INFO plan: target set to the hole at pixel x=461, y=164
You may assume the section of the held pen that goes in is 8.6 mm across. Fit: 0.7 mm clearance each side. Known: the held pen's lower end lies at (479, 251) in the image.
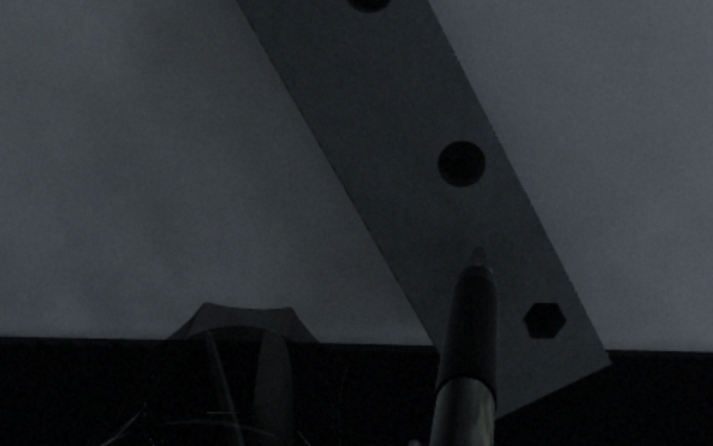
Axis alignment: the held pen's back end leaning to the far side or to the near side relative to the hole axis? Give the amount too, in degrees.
Near side, 8°

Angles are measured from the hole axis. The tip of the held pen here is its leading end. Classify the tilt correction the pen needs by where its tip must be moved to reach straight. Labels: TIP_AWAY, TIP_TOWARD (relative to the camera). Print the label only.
TIP_TOWARD

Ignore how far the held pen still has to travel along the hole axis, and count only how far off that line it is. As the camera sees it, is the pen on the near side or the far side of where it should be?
the far side

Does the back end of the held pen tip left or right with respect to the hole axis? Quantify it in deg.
Left, 6°

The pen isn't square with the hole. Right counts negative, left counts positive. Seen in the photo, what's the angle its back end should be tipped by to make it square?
-6°
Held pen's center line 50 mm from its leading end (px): (470, 349)
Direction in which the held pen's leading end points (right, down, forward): [0.09, -0.19, 0.98]
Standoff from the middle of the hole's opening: 3.9 mm
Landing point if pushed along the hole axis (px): (477, 244)
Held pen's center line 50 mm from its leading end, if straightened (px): (517, 378)
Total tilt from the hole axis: 10°
